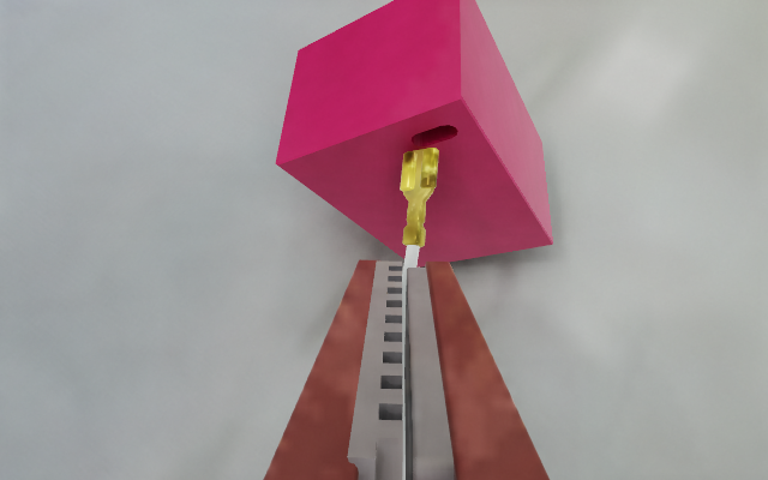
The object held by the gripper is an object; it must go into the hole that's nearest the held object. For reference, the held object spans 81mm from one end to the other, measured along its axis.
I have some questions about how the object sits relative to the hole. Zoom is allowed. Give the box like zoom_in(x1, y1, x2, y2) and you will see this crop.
zoom_in(280, 80, 480, 280)
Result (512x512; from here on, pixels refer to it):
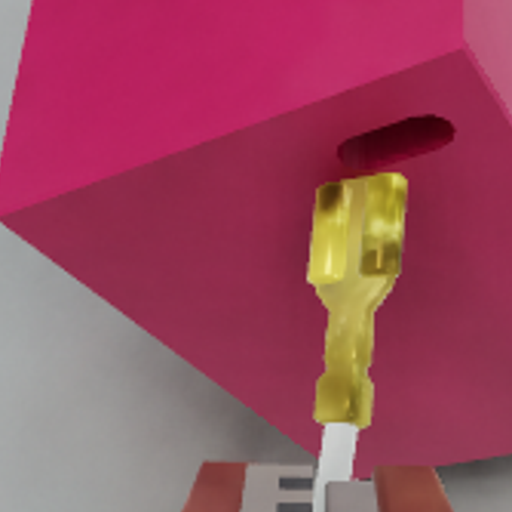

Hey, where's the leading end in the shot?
(361,176)

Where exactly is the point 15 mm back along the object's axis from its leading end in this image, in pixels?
(352,377)

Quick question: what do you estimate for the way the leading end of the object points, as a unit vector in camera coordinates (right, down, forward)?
[0.06, -0.97, 0.24]

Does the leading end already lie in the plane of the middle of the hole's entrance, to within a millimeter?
Yes

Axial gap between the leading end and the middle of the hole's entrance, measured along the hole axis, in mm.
0 mm

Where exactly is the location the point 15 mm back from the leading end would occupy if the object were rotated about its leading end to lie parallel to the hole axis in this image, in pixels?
(355,360)

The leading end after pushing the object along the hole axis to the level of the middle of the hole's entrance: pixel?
(361,172)

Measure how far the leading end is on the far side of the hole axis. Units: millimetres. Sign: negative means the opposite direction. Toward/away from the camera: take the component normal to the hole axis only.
3

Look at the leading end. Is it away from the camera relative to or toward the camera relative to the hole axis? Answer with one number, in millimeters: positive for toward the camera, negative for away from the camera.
-3

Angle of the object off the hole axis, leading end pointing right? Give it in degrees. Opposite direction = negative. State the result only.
1

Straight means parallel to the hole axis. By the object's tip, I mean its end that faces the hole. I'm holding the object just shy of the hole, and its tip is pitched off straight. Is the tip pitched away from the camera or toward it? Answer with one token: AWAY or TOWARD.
TOWARD
